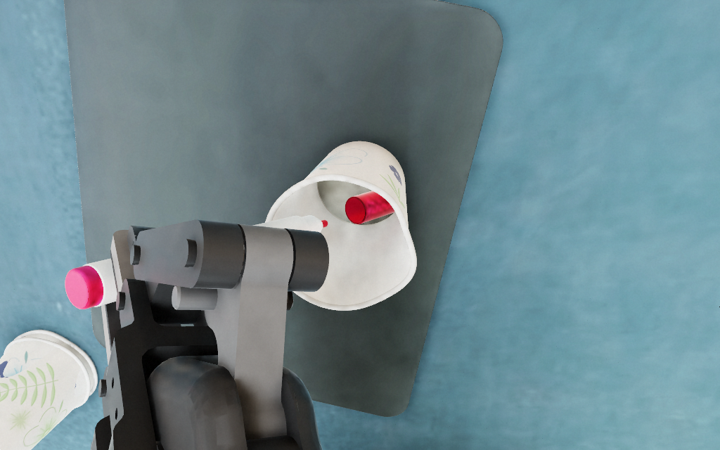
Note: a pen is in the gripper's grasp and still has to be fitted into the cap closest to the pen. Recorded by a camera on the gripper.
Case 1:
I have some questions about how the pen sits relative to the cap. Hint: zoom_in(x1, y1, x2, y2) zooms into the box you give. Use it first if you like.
zoom_in(270, 150, 370, 250)
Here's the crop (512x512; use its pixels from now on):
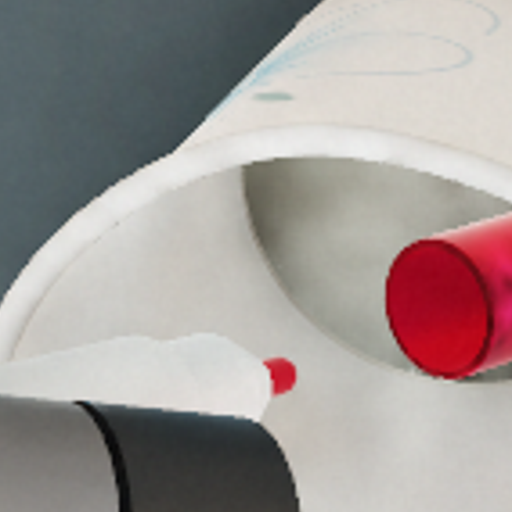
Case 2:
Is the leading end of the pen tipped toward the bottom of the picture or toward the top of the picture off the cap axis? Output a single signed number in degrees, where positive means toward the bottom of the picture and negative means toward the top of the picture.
1.8
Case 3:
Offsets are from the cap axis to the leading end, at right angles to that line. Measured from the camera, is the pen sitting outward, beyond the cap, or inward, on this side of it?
Outward
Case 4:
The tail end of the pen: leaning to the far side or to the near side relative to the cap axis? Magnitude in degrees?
near side, 10.6°
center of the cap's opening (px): (437, 309)
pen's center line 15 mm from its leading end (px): (199, 396)
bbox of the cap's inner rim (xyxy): [389, 247, 486, 371]
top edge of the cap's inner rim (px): (418, 249)
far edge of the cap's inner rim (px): (393, 323)
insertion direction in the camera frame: [0.64, -0.22, 0.73]
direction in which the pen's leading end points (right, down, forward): [0.51, -0.15, 0.85]
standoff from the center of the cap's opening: 23.1 mm
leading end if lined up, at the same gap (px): (289, 355)
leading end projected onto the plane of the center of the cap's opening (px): (434, 326)
